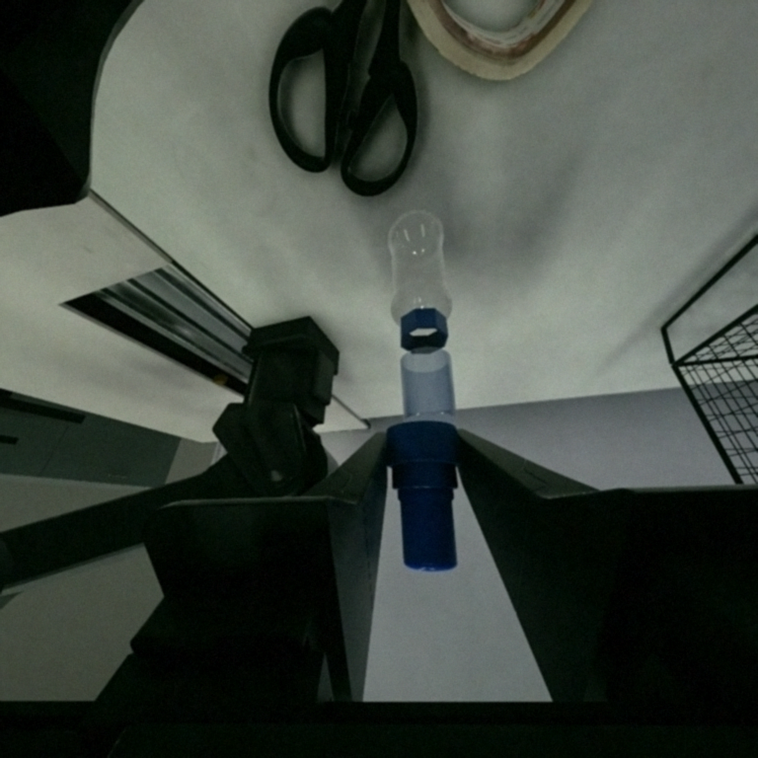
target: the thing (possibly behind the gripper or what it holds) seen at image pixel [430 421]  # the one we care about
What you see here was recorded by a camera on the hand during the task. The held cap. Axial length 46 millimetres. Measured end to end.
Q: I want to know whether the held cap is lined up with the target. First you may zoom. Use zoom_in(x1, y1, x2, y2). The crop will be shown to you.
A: zoom_in(340, 320, 610, 590)
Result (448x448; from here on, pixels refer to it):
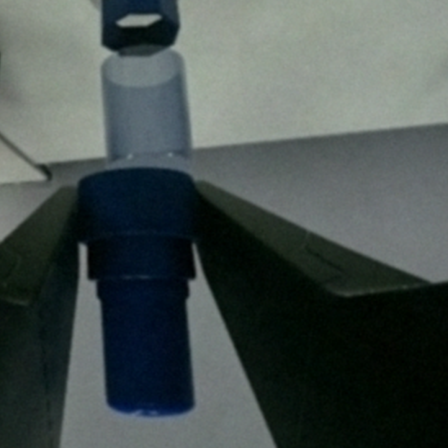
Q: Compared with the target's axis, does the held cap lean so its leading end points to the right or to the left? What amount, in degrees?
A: Left, 1°
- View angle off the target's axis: 72°
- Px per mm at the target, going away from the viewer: 1.3
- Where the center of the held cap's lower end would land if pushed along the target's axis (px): (133, 171)
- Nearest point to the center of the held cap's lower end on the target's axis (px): (150, 180)
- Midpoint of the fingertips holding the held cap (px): (123, 203)
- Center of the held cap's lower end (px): (134, 182)
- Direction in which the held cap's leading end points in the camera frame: [0.00, -0.90, 0.44]
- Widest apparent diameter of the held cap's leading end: 117 px
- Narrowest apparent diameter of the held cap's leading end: 30 px
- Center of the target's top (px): (150, 169)
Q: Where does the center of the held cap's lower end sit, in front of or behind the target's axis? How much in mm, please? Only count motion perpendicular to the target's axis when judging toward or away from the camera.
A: Behind, 1.6 mm
